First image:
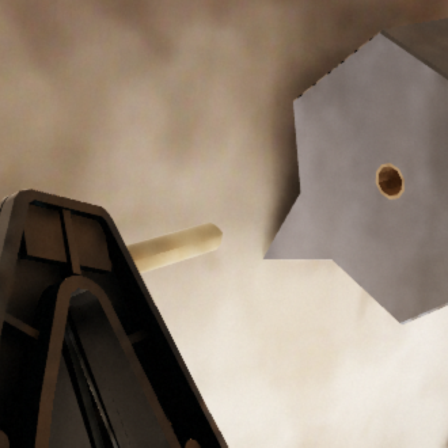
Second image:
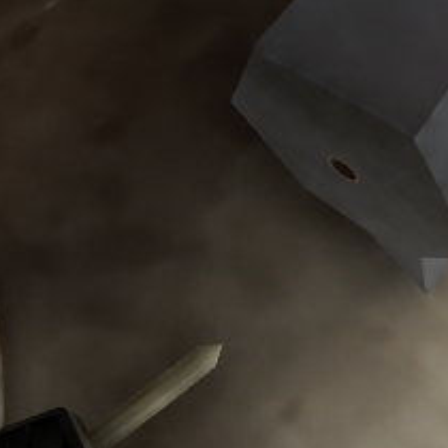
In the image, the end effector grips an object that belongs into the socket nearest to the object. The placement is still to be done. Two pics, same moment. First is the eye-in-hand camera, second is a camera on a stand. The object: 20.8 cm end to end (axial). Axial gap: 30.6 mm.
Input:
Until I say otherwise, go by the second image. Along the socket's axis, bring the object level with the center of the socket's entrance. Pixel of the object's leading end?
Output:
(352, 185)
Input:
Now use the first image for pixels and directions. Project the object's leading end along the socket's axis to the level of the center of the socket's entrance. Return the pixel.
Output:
(371, 187)
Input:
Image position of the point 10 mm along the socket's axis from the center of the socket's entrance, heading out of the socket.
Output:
(344, 195)
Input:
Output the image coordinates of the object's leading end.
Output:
(222, 232)
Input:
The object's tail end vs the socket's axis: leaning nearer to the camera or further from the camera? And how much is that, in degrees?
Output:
14.8° nearer
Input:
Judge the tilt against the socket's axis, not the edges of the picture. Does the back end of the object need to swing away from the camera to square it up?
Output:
Yes
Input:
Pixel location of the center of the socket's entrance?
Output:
(389, 181)
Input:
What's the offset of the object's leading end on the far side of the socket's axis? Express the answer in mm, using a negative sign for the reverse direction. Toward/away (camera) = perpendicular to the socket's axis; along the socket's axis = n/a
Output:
4.1
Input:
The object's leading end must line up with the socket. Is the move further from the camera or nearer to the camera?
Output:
Nearer
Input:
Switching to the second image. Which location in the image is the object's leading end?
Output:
(222, 343)
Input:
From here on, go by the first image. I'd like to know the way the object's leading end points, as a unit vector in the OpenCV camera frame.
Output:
[0.65, -0.09, 0.75]
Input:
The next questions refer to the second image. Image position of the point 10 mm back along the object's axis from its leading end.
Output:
(168, 386)
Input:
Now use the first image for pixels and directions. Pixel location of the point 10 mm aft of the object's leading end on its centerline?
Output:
(178, 245)
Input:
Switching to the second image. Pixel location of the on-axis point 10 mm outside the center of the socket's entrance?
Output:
(302, 221)
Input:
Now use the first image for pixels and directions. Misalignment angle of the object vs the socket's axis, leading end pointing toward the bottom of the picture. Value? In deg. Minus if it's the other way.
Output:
0.3
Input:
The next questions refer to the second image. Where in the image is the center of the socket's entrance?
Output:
(343, 169)
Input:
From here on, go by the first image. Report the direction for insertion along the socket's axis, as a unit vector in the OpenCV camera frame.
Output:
[0.81, -0.17, 0.56]
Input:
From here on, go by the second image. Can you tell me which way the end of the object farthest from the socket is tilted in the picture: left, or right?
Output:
Left
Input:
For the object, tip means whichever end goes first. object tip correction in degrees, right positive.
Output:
-9.4
